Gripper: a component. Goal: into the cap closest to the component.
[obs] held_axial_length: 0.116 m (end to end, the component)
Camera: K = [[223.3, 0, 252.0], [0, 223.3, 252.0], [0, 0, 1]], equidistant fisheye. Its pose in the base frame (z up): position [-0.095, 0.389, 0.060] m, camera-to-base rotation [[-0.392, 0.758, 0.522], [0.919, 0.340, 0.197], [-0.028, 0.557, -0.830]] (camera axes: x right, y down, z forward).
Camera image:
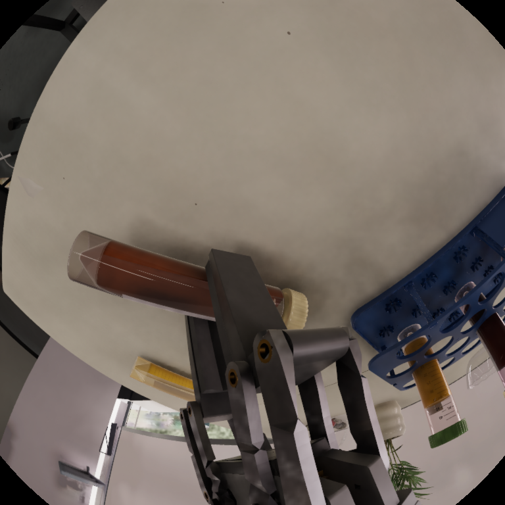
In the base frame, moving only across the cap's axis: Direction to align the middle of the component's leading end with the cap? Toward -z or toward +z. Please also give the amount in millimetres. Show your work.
Move toward the bottom of the picture ≈ 1.8 mm, along [0.71, -0.02, 0.70]
Move further from the camera ≈ -0.4 mm, along [0.70, 0.02, -0.71]
z: 1.8 × 0.7 + -0.4 × -0.71 = 1.5 mm
Answer: 1.5 mm +z
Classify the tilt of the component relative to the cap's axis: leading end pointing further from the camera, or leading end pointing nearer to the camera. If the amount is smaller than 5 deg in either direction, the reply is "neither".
Further
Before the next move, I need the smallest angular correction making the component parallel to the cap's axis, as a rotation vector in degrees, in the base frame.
[12, 0, 4]
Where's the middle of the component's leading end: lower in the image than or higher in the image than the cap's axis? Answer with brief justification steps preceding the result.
Leading end at (271, 308), cap at (278, 313)
Gap along the axis ≈ 4.9 mm
Pushed straight in, it lands at (279, 311)
Its miss has a component of 2.9 px toward the top of the picture
Scale that way ≈ 1.59 px/mm
Offset = 2.9 / 1.59 = 1.8 mm
Answer: Higher
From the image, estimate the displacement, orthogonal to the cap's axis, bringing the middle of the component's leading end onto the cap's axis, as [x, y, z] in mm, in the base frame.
[1.0, 0.0, 1.6]
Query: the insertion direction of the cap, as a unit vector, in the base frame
[0.00, 1.00, 0.02]
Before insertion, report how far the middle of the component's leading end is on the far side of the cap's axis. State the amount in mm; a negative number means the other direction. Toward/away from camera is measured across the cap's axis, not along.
0.4
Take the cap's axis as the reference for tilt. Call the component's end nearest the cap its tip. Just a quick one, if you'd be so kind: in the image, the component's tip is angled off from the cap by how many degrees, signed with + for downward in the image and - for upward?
-5°
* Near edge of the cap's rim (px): (287, 316)
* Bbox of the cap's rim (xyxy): [268, 292, 289, 335]
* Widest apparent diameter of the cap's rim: 45 px
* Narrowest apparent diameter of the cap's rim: 17 px
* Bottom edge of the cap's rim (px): (271, 335)
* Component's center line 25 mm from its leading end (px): (235, 301)
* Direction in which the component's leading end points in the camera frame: [0.88, 0.29, 0.38]
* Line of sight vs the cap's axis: 68 deg
